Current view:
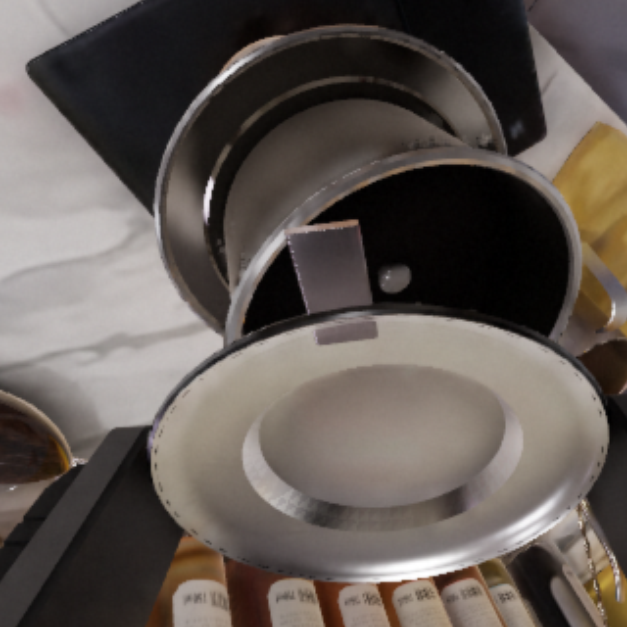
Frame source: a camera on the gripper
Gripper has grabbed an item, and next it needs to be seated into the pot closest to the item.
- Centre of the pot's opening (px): (423, 336)
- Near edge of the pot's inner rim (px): (357, 190)
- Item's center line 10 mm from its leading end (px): (386, 484)
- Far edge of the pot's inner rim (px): (464, 426)
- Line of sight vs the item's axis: 52.9°
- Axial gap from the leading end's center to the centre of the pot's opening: 16 mm
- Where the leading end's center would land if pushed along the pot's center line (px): (357, 375)
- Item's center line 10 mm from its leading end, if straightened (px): (404, 480)
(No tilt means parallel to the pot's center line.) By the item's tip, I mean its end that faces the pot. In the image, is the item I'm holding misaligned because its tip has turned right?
Yes
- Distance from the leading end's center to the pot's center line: 15 mm
